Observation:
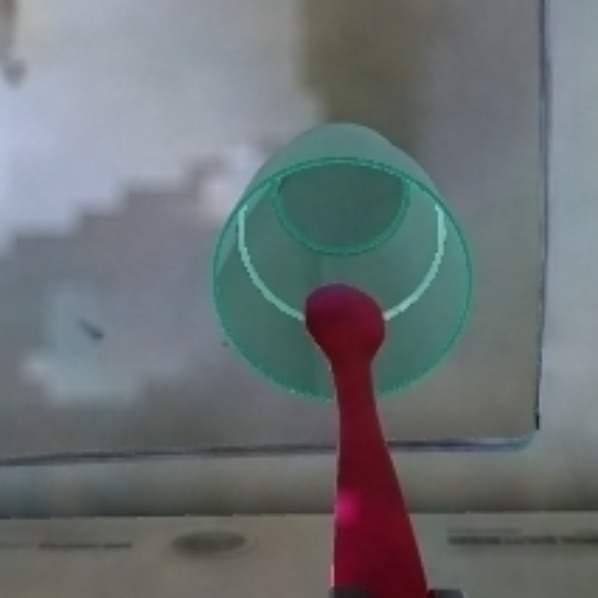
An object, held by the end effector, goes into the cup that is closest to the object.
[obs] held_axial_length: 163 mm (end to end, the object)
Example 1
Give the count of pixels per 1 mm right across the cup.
3.1
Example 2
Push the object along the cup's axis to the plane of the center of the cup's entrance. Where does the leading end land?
(341, 285)
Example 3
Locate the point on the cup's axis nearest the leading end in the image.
(342, 286)
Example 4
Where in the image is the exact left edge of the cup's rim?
(216, 284)
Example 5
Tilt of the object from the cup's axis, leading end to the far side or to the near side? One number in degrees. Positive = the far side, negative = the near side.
-6.7
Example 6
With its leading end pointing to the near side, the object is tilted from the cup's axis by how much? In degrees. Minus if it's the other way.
+6.7
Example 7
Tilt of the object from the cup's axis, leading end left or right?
left
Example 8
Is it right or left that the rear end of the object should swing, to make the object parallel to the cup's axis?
left
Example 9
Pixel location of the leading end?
(341, 285)
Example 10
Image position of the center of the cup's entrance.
(342, 285)
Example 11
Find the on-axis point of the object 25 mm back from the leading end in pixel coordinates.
(346, 321)
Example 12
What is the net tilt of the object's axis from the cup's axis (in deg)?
7.6
